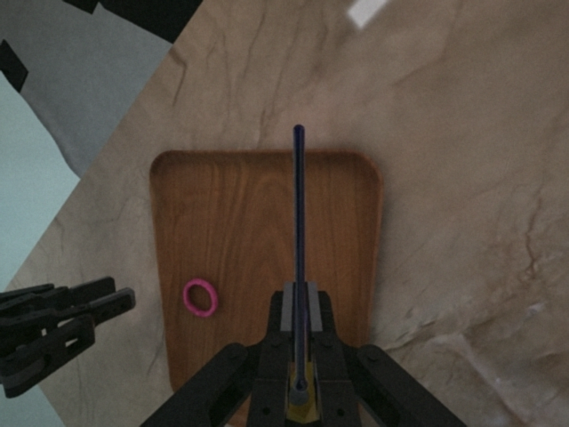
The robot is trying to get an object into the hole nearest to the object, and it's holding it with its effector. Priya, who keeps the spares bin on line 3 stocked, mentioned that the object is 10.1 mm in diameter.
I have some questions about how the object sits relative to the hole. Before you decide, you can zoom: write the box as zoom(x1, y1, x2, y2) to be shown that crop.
zoom(240, 317, 350, 427)
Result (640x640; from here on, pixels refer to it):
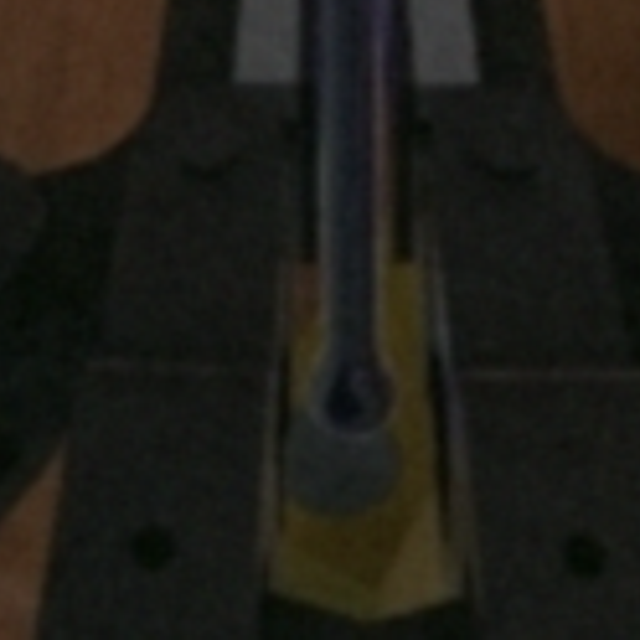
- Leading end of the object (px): (352, 418)
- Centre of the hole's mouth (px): (334, 456)
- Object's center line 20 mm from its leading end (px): (351, 262)
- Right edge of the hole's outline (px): (396, 462)
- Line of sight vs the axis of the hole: 44°
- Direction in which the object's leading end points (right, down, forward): [0.02, 0.98, 0.21]
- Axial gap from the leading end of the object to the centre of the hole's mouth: 14.8 mm
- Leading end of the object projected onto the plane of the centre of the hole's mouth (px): (348, 528)
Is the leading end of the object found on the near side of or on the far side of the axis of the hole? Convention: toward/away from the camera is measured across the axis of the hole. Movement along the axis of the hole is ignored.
Near side
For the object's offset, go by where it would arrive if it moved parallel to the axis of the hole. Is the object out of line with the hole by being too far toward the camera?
Yes
